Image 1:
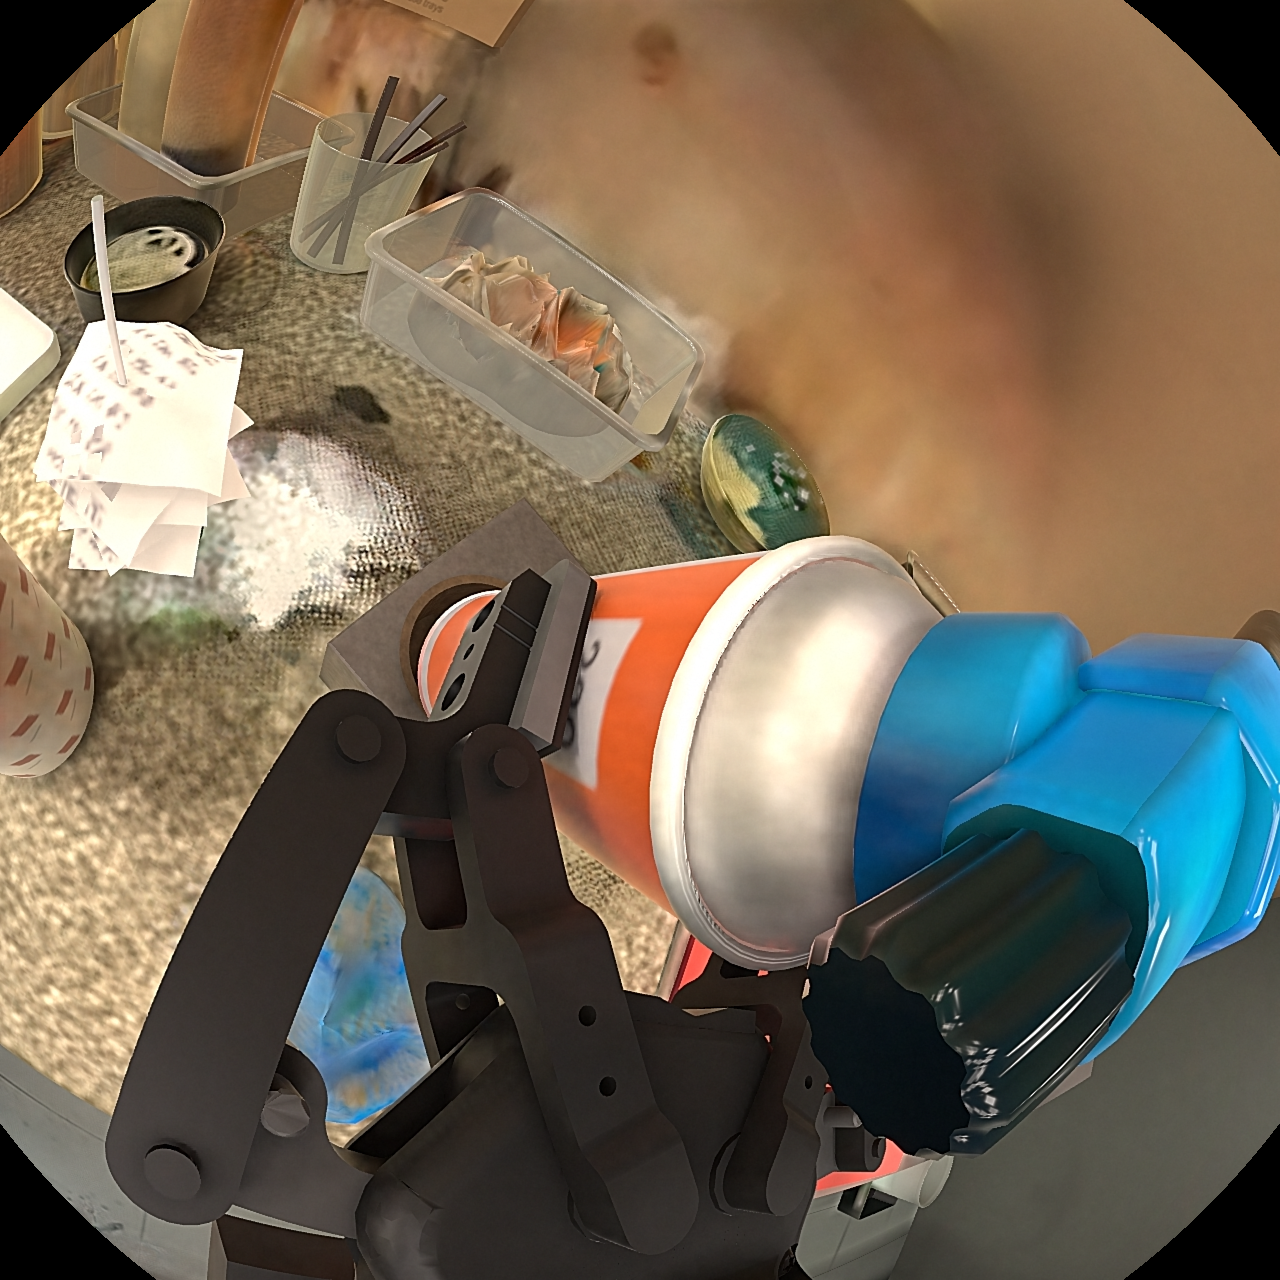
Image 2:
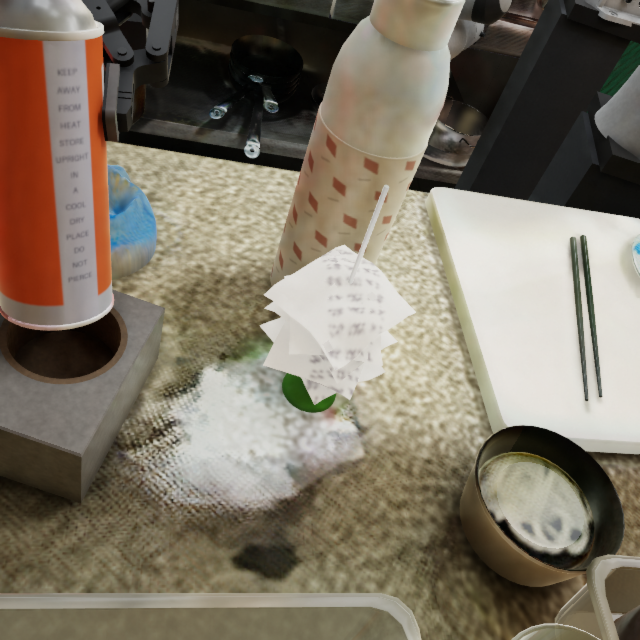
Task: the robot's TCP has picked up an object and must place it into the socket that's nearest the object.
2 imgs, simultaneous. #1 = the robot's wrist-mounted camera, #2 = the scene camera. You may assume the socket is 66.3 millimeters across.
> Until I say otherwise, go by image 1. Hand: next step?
Tilt the object's back end 19.3° toward the top of the picture, pivoting on its leading end. Shift the object 1 mm to the left and 12 mm toward the top of the picture. Then push it straight in.
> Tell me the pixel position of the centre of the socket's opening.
[485, 656]
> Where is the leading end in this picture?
[499, 674]
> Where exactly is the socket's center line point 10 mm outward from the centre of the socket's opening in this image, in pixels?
[493, 649]
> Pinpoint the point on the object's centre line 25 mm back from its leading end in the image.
[521, 681]
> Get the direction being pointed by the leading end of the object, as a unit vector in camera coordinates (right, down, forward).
[-0.53, -0.03, 0.85]
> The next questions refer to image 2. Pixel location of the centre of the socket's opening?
[65, 334]
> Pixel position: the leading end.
[57, 303]
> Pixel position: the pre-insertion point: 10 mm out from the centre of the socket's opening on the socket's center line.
[64, 324]
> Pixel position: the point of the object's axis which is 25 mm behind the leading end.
[54, 266]
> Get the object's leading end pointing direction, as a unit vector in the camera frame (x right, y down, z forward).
[-0.11, 0.86, 0.50]
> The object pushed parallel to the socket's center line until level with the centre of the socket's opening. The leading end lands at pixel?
[58, 320]
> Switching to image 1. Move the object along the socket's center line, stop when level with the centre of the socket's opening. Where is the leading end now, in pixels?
[485, 684]
